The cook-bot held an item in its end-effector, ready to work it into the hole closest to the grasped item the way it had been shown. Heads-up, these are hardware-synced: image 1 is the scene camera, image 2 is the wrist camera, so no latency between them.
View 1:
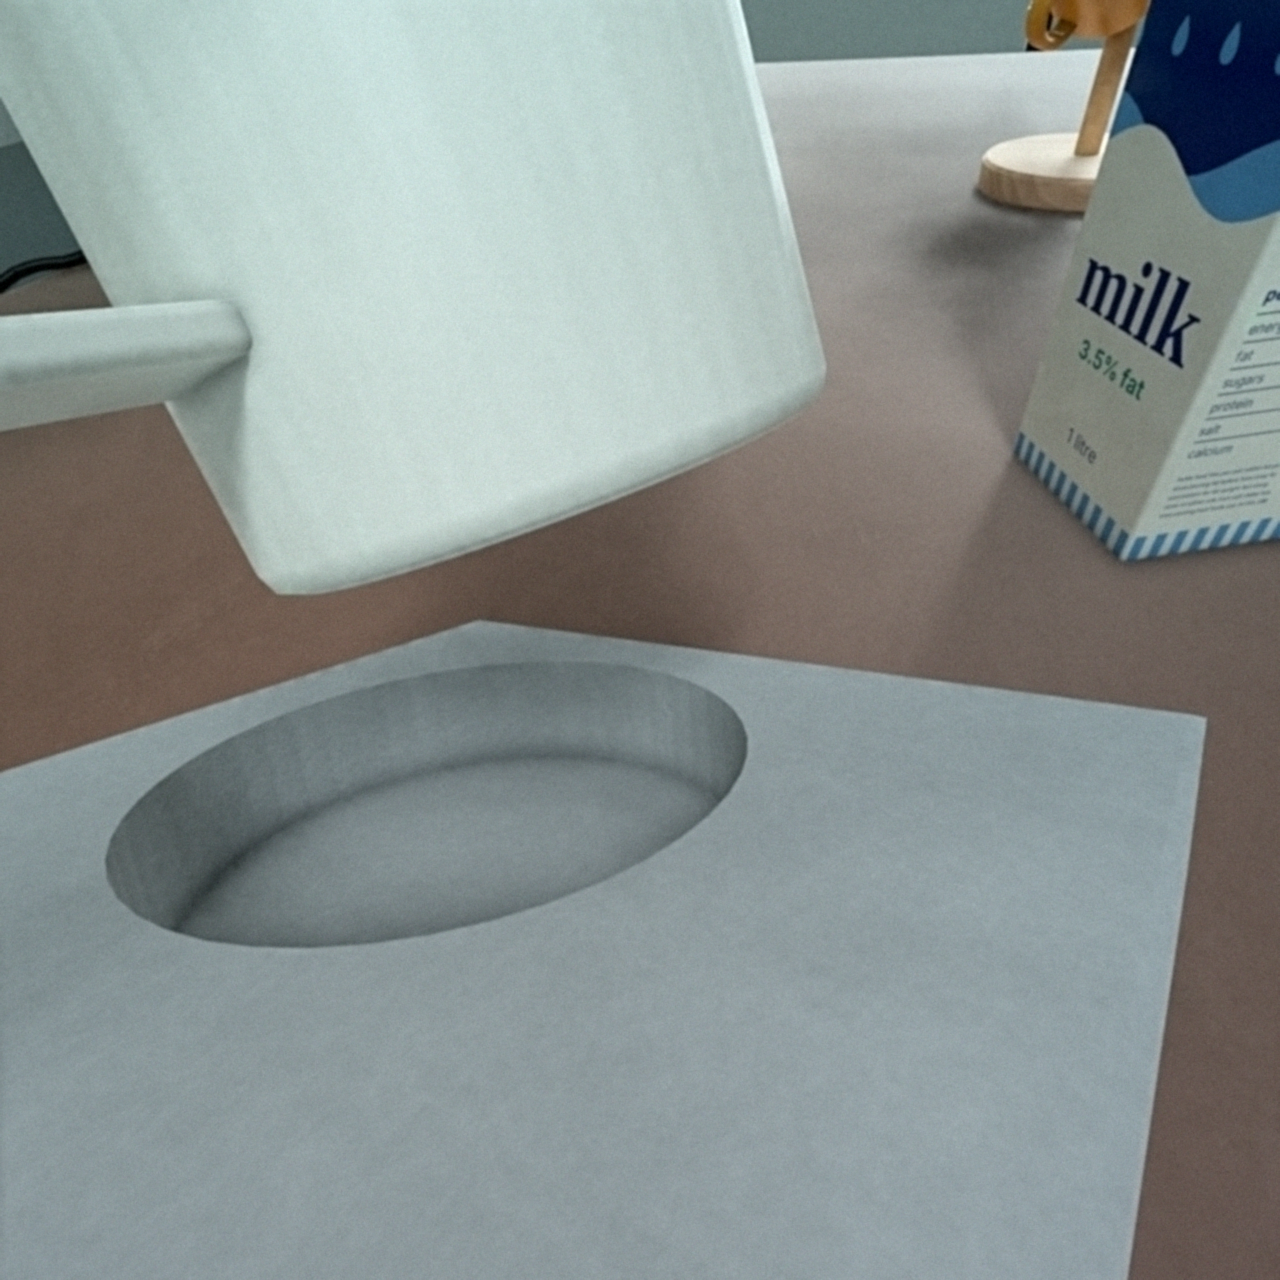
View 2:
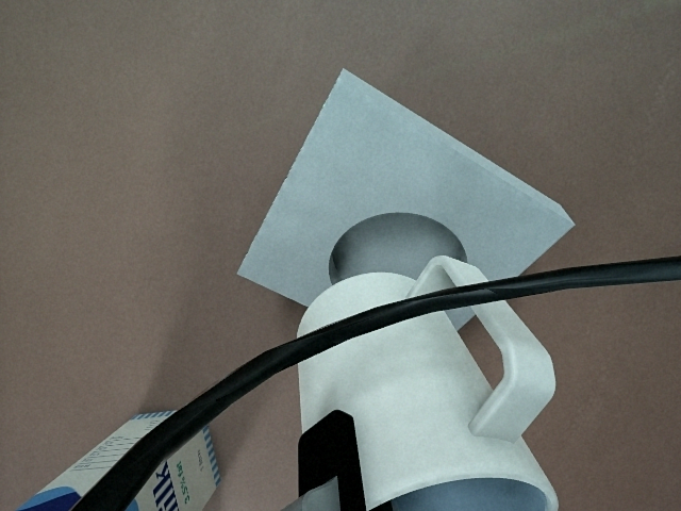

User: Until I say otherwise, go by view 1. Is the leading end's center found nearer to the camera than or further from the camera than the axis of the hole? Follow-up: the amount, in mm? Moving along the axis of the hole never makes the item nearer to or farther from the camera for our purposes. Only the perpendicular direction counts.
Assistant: 9 mm further
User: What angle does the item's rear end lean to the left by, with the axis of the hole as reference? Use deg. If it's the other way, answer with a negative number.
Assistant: 14
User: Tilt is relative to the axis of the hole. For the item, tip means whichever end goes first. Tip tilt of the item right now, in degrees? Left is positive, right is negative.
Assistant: -14°
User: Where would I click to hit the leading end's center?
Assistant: [554, 491]
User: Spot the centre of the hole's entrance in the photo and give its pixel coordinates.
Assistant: [453, 752]
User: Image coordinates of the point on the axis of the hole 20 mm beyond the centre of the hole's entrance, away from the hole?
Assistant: [429, 611]
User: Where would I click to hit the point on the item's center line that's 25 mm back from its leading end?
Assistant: [485, 309]
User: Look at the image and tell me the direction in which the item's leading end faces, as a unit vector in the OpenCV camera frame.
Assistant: [0.33, 0.90, 0.29]
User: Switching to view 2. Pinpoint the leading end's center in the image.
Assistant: [369, 330]
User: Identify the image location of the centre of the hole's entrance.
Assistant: [396, 272]
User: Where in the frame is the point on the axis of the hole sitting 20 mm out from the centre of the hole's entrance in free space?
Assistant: [397, 295]
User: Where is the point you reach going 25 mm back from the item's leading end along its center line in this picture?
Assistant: [380, 365]
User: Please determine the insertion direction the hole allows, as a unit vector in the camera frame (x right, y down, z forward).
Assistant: [0.09, -0.58, 0.81]
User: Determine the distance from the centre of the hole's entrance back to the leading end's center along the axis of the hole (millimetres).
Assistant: 33
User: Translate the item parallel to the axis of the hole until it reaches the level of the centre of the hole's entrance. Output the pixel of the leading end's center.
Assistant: [371, 291]
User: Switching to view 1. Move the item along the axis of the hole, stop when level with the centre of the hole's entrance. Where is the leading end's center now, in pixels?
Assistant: [579, 708]
